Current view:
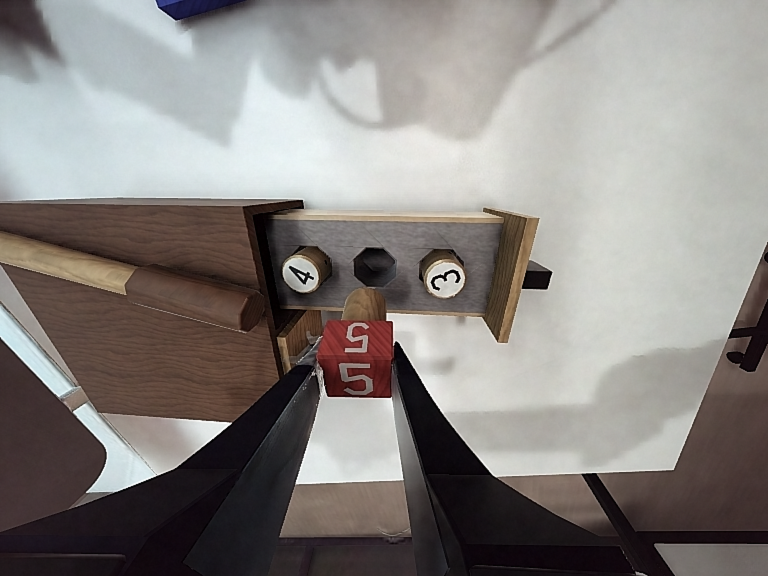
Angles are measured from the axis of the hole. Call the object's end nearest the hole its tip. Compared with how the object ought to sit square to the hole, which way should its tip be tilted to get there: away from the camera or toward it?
Away from the camera

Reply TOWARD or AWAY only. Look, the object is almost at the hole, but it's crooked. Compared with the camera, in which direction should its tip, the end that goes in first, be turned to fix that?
AWAY

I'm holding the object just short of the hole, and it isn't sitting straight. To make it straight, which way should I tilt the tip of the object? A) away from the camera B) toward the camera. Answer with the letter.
A

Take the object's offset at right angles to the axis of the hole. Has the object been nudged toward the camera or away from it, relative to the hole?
Away from it

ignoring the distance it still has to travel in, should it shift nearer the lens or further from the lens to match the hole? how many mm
nearer the lens, 12.0 mm

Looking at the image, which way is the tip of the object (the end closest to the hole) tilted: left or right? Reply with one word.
left

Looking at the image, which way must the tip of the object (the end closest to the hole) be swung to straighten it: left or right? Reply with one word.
right
